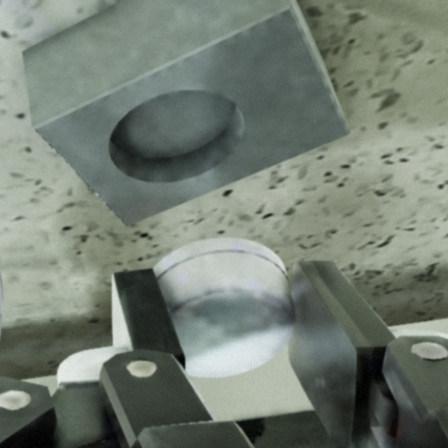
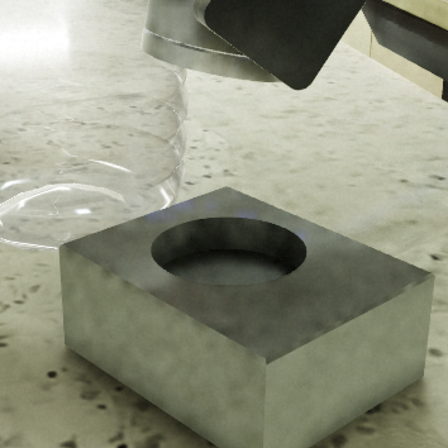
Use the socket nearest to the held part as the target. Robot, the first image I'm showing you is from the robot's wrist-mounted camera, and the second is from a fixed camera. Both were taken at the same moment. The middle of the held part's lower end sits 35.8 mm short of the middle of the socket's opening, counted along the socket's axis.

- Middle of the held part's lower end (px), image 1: (213, 288)
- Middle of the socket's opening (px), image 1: (176, 139)
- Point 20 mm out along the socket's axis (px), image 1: (194, 216)
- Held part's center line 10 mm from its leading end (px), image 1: (222, 328)
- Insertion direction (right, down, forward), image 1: [-0.13, -0.84, 0.52]
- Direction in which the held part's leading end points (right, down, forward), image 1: [-0.08, -0.73, 0.68]
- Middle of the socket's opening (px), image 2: (228, 248)
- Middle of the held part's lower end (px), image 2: (221, 64)
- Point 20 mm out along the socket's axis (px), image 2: (230, 148)
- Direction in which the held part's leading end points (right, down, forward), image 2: [-0.20, 0.92, 0.33]
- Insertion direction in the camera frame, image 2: [-0.02, 0.91, 0.42]
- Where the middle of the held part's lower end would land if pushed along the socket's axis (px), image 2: (219, 251)
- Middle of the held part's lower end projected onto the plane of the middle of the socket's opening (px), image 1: (178, 145)
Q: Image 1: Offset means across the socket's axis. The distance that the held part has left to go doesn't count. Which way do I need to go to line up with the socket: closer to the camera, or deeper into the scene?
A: Closer to the camera.
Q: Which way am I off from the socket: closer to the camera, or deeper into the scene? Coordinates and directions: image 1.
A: Deeper into the scene.
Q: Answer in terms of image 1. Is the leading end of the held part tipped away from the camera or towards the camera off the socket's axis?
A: Away
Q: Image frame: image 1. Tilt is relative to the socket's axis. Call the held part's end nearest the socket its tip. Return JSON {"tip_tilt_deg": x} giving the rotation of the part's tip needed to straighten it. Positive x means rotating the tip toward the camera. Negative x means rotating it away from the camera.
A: {"tip_tilt_deg": 11.5}
